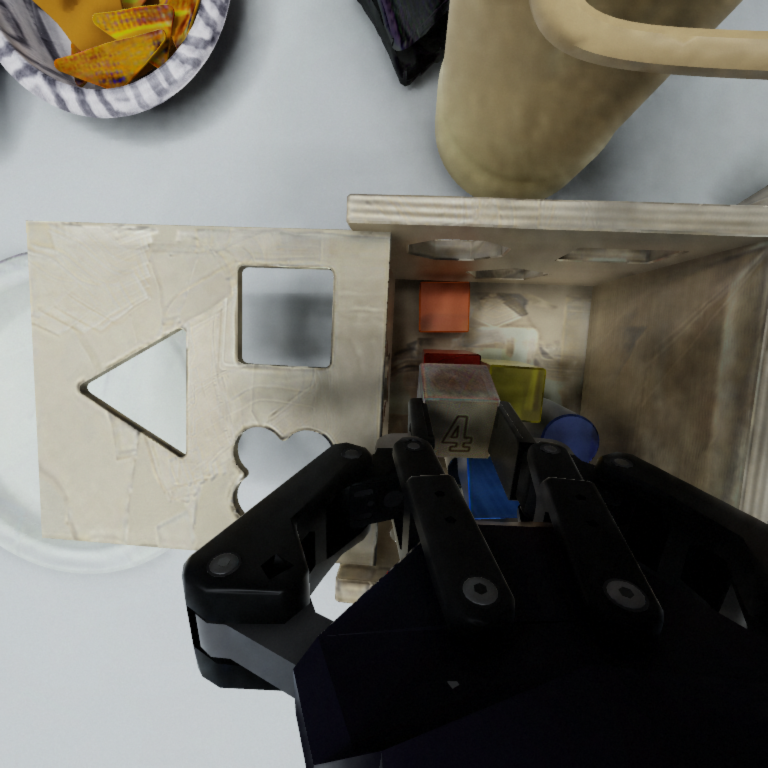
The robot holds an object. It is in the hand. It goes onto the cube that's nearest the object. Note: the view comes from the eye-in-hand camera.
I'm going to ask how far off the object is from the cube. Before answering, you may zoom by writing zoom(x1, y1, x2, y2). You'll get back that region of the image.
zoom(380, 280, 530, 430)
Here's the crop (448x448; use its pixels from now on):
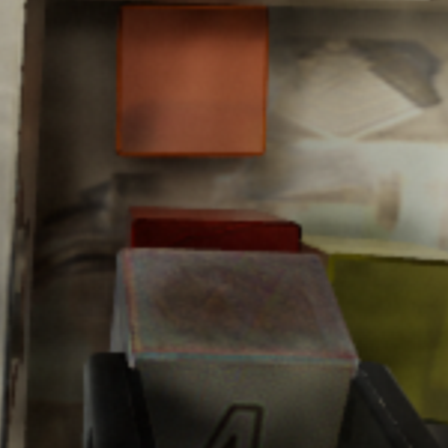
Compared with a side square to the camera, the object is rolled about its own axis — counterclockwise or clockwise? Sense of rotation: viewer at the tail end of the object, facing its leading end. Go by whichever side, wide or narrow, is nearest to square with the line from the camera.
Clockwise
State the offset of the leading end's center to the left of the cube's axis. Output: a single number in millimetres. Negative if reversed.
+2.8
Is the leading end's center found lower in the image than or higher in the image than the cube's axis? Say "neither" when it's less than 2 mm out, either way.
neither
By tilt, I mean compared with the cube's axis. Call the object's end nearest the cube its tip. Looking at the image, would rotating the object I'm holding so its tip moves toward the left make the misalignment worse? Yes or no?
Yes
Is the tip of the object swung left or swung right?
It's swung left.
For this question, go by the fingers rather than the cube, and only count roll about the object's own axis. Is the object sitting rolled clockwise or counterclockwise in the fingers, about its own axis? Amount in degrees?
Counterclockwise, 0.1 degrees
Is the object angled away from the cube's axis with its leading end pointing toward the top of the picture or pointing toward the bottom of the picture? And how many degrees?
Up, 25.8 degrees
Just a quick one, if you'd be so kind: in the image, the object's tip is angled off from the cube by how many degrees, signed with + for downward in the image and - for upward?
-25.8°
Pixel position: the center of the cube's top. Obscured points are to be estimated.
(213, 304)
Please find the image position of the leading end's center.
(208, 332)
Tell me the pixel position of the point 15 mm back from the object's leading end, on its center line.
(221, 392)
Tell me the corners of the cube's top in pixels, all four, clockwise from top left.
(130, 217), (303, 221), (294, 390), (125, 384)
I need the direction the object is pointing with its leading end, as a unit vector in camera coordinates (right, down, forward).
[0.01, -0.54, 0.84]
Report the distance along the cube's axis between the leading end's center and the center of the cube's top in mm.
Can't tell exactly from nearly end-on: roughly 15 to 38 mm. A look from the side would settle it.
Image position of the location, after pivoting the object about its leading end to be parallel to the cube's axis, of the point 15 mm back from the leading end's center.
(216, 347)
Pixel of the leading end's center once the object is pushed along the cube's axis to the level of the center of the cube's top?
(196, 311)
